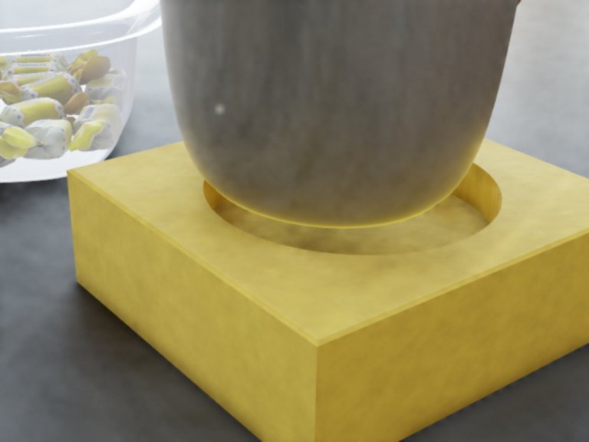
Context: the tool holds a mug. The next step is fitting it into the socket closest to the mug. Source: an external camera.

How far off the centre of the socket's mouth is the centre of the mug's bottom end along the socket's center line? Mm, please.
4.4 mm
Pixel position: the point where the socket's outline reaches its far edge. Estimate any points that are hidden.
x=351, y=132
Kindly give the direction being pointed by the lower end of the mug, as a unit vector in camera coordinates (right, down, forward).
[-0.05, 0.88, 0.48]
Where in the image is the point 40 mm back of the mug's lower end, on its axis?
x=336, y=25
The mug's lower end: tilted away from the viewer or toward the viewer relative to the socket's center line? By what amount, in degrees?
away, 3°
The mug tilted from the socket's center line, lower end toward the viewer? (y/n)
no
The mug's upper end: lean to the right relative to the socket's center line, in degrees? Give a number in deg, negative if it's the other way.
2
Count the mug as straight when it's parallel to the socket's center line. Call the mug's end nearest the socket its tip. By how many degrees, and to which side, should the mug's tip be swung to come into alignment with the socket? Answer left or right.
2 degrees, right
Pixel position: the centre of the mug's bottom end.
x=326, y=171
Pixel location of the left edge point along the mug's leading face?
x=202, y=163
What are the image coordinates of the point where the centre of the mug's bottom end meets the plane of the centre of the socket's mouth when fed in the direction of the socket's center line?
x=325, y=186
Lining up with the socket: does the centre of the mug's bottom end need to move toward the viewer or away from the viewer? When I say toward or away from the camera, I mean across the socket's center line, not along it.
away
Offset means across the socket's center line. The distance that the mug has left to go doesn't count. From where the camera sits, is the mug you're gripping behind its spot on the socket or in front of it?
In front
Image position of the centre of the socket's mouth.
x=351, y=185
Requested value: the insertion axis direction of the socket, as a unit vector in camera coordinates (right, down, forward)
[-0.01, 0.90, 0.44]
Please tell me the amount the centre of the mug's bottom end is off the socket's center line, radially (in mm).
7.1 mm
